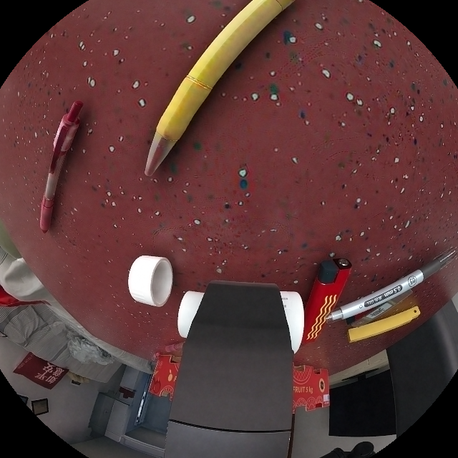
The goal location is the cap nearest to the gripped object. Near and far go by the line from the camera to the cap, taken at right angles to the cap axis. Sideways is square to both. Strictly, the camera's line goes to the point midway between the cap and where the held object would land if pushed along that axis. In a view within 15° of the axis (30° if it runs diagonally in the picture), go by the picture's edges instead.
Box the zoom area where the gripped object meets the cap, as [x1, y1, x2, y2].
[100, 190, 360, 450]
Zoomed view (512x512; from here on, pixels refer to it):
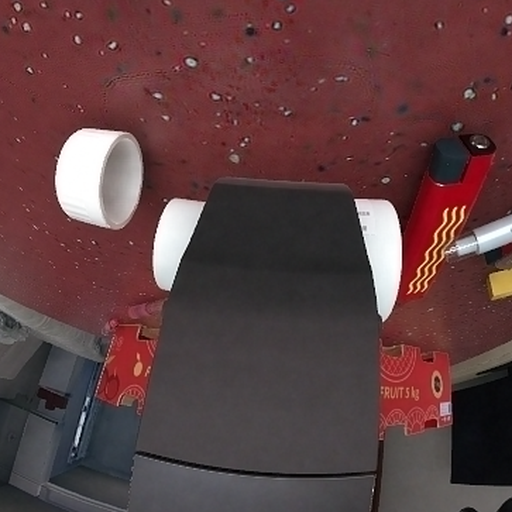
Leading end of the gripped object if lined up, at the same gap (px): (182, 190)
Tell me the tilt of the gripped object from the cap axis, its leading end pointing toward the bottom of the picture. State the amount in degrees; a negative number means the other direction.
0
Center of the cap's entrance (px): (123, 181)
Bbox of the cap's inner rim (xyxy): [102, 138, 140, 223]
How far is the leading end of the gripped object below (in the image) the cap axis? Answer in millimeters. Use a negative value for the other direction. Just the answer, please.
+15.8
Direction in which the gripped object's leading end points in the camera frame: [-0.99, -0.05, 0.14]
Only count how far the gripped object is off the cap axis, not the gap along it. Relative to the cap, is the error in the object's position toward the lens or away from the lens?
Toward the lens
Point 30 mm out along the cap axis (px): (219, 194)
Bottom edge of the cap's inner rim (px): (116, 224)
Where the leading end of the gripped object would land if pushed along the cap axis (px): (109, 231)
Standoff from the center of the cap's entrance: 19.1 mm
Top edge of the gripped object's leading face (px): (177, 198)
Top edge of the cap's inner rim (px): (130, 139)
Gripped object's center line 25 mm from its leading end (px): (262, 256)
